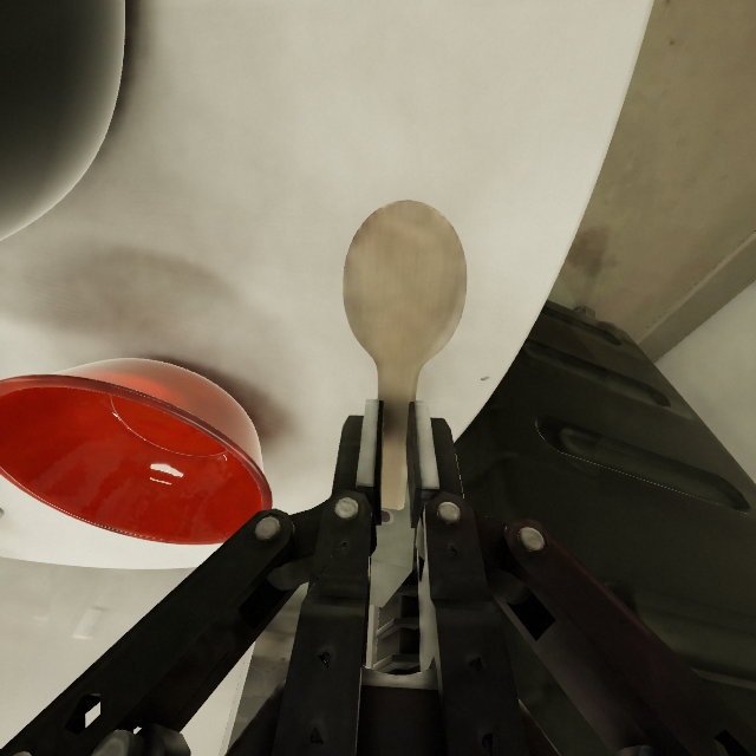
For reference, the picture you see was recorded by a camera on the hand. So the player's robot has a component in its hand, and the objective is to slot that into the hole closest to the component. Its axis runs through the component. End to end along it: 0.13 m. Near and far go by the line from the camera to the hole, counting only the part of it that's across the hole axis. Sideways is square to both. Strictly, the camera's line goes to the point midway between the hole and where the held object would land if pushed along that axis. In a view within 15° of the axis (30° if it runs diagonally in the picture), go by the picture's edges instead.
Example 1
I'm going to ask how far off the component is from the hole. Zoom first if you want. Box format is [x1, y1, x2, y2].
[310, 450, 460, 600]
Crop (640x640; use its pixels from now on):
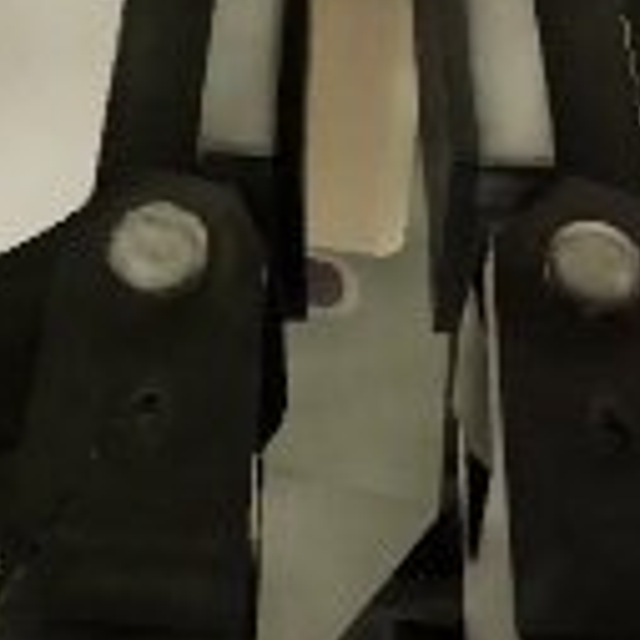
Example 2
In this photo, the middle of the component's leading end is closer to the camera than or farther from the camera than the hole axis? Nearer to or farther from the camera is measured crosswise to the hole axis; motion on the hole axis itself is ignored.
Closer
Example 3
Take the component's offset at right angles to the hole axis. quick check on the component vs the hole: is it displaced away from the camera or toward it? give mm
toward the camera, 3.6 mm
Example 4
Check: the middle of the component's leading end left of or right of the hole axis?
Right
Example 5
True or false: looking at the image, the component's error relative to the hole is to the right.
True
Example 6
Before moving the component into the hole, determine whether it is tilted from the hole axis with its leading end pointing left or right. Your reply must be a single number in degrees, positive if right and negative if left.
12.7
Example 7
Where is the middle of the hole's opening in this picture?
(286, 274)
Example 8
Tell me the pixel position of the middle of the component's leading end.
(339, 235)
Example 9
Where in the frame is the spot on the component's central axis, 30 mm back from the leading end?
(350, 69)
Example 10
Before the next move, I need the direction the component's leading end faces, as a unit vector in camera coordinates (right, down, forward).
[-0.01, 0.77, 0.63]
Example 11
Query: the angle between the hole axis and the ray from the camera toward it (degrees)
30.6°
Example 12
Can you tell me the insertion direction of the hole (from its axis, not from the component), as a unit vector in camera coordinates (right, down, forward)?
[-0.24, 0.73, 0.63]
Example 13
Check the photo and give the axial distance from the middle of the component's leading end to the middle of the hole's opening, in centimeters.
1.85 cm
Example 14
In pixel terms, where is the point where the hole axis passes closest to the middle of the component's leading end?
(325, 194)
